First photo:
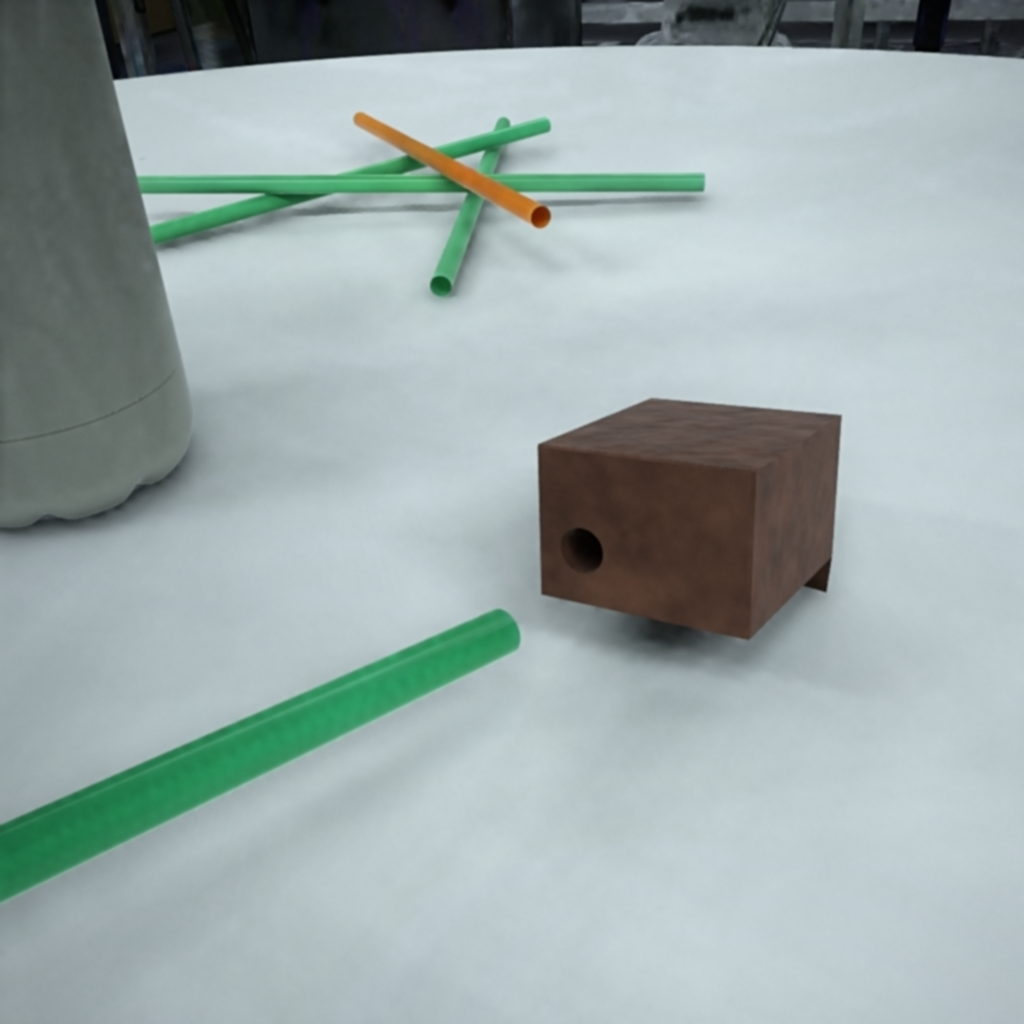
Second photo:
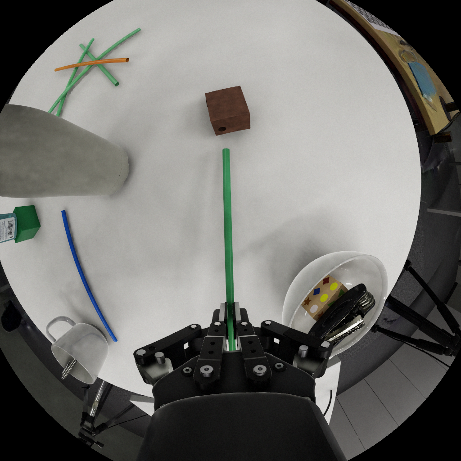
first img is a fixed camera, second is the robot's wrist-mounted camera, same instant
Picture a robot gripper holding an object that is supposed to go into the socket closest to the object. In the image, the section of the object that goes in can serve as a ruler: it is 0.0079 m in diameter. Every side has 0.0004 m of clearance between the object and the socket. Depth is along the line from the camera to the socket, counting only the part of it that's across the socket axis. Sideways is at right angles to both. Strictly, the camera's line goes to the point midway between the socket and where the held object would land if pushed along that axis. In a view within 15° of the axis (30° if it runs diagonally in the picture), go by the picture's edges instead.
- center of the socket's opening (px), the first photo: x=581, y=550
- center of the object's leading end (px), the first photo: x=502, y=631
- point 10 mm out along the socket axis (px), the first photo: x=552, y=568
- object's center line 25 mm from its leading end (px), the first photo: x=385, y=686
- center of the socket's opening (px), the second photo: x=222, y=129
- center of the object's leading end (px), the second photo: x=226, y=149
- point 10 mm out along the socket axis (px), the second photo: x=223, y=136
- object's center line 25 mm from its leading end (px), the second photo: x=226, y=170
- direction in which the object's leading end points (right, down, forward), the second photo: [-0.03, -1.00, 0.05]
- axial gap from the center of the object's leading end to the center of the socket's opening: 24 mm
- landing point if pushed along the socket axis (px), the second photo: x=222, y=132
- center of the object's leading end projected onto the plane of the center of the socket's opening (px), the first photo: x=577, y=583
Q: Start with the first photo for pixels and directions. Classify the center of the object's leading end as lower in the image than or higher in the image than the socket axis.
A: lower
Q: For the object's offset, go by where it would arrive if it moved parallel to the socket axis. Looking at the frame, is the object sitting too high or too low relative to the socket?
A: Too low
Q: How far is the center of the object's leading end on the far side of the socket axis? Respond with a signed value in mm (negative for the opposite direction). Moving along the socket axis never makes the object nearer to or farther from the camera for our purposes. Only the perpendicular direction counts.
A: 5
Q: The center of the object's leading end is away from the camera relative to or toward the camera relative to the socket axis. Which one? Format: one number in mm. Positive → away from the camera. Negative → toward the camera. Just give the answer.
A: 5
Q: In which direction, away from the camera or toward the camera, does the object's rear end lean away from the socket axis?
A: away
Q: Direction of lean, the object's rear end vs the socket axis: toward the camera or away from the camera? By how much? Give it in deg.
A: 7 deg away
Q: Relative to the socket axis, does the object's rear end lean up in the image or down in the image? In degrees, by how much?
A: 6 deg up
